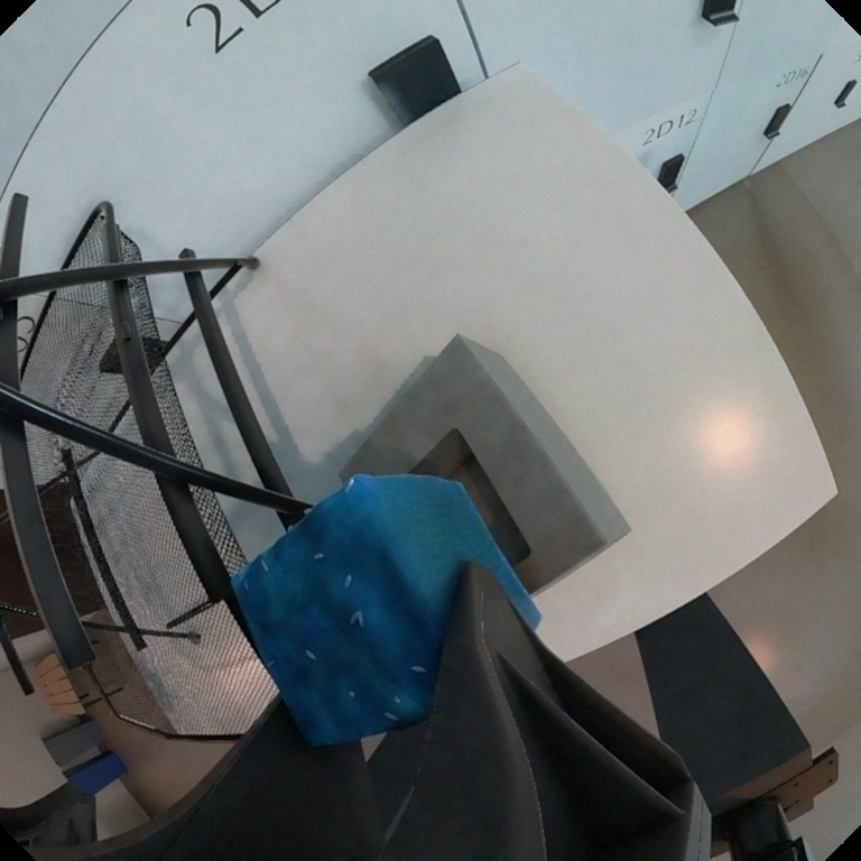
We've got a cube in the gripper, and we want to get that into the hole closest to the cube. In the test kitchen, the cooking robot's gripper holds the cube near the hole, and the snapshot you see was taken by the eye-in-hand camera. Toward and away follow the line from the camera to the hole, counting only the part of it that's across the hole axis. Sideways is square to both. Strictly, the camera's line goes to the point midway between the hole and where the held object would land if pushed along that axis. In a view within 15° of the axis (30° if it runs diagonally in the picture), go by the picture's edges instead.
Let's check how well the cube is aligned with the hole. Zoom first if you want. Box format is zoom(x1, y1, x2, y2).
zoom(270, 220, 800, 750)
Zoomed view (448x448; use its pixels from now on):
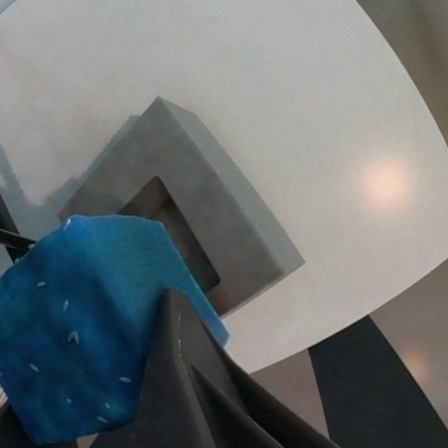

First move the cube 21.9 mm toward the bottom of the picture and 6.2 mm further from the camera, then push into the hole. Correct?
Not yet. That move goes the wrong way. Swing the cube's tail end 3° toward the top of the picture and 14° further from the camera, pivoting on its leading end. Turn it 3° anticlockwise, as seen from its tail end. Shift the cube 21.9 mm toward the top of the picture and 6.2 mm further from the camera. Then slide it straight in.

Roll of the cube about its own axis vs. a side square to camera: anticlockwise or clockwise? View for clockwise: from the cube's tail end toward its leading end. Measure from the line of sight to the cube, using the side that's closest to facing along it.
anticlockwise
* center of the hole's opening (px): [143, 261]
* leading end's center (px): [137, 311]
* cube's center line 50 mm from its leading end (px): [64, 341]
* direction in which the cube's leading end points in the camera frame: [0.45, 0.14, 0.88]
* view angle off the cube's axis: 29°
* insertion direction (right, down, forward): [0.65, 0.12, 0.75]
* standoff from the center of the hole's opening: 17.5 mm
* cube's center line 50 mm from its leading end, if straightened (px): [38, 333]
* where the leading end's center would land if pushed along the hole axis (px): [162, 304]
